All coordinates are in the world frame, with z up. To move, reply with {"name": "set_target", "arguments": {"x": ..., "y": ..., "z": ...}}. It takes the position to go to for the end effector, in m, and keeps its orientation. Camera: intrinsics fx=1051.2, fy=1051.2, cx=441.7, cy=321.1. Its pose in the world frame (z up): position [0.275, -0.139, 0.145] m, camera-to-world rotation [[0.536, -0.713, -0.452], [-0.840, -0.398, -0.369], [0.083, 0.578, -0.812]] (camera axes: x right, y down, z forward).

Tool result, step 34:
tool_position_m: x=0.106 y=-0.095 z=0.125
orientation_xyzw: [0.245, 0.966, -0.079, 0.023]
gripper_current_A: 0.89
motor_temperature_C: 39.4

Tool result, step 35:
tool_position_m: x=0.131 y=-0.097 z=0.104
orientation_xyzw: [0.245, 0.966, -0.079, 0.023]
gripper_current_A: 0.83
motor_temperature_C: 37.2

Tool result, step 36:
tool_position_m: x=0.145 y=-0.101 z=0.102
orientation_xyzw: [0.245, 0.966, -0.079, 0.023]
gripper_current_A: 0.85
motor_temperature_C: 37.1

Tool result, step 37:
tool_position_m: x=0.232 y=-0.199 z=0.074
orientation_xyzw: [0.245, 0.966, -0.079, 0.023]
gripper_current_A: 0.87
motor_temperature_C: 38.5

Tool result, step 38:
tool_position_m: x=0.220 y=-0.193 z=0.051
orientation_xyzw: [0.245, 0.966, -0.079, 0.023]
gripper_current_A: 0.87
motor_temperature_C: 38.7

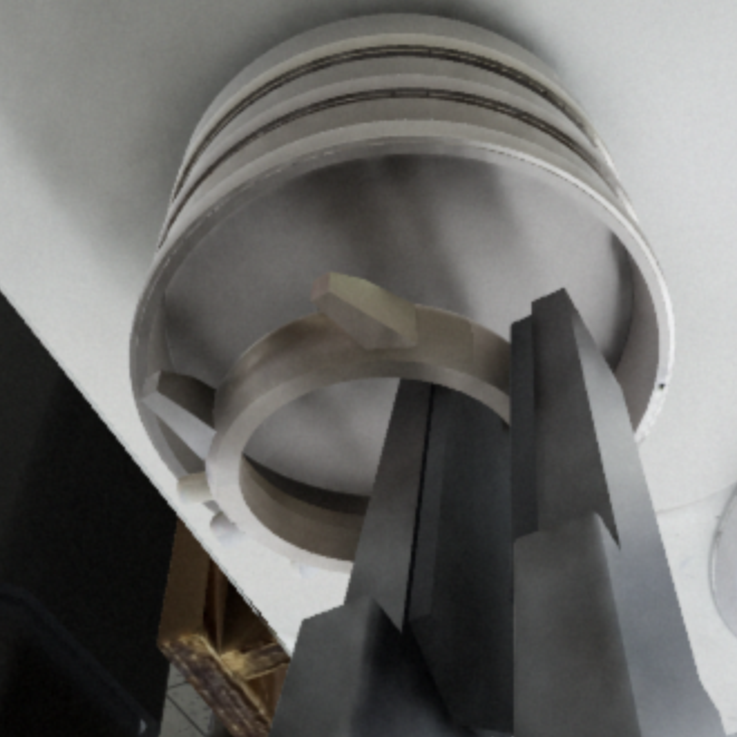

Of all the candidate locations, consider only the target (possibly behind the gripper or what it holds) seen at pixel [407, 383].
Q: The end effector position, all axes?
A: x=0.220 y=-0.193 z=0.051

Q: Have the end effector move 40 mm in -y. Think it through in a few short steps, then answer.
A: Now at x=0.220 y=-0.193 z=0.051
Move by x=0.000 y=-0.040 z=0.000
x: 0.220 + 0.000 = 0.220
y: -0.193 - 0.040 = -0.233
z: 0.051 + 0.000 = 0.051
Answer: {"name": "set_target", "arguments": {"x": 0.220, "y": -0.233, "z": 0.051}}
